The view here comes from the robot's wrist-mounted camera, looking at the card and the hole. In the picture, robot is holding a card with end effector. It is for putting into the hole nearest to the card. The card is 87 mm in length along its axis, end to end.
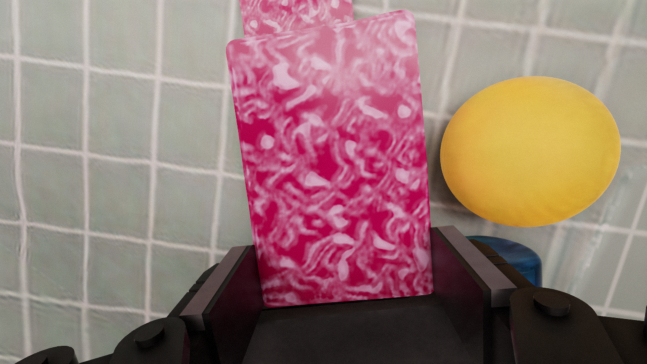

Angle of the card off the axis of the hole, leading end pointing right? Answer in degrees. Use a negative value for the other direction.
-1

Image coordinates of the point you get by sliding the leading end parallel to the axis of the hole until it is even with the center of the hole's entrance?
(349, 311)

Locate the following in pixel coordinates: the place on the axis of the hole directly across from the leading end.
(324, 294)

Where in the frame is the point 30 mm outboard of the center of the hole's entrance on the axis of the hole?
(313, 222)

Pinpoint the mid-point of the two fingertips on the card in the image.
(343, 266)

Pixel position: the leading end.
(348, 302)

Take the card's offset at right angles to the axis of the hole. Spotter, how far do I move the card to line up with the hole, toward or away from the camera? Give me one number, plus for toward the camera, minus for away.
-6.5 mm

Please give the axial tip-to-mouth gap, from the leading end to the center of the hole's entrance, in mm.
3.3 mm

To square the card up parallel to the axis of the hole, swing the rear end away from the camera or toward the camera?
Toward

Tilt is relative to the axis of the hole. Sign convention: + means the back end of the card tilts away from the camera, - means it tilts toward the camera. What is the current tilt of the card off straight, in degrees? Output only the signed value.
+2

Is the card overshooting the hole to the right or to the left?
right

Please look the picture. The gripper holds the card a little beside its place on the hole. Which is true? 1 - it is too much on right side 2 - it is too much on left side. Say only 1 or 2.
1

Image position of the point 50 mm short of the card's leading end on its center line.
(331, 151)

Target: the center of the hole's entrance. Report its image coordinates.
(325, 303)

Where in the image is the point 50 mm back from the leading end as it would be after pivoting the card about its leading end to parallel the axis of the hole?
(328, 152)

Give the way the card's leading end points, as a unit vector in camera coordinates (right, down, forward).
[0.11, 0.98, 0.14]

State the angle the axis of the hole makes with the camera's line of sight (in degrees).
58 degrees
